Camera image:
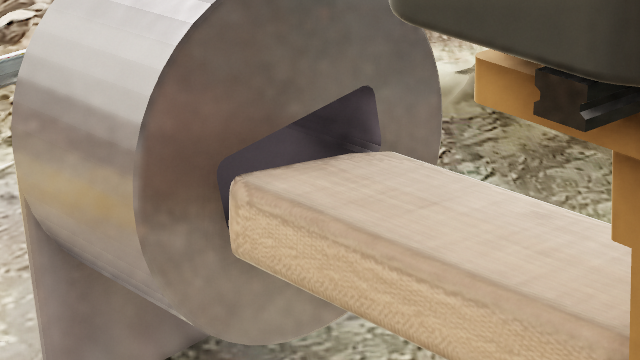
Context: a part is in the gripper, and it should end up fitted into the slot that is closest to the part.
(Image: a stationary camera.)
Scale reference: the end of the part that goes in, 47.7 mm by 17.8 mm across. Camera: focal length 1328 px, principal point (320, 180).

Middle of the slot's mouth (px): (303, 157)
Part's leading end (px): (295, 193)
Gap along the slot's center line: 10.1 mm
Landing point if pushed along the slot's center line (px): (268, 182)
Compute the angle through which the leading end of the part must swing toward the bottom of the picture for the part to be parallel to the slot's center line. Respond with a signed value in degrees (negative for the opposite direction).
-1
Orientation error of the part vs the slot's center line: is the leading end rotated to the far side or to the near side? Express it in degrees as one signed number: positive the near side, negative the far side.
-1
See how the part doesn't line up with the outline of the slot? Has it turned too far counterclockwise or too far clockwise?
clockwise
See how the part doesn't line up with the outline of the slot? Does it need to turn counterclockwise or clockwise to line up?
counterclockwise
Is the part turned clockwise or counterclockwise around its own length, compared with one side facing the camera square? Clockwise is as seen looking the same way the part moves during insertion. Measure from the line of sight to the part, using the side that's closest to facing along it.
Counterclockwise
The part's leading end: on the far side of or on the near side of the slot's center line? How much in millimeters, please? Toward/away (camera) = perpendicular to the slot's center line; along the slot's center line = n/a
Near side, 7.5 mm
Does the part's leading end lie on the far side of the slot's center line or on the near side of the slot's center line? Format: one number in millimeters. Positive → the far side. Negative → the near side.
-7.5
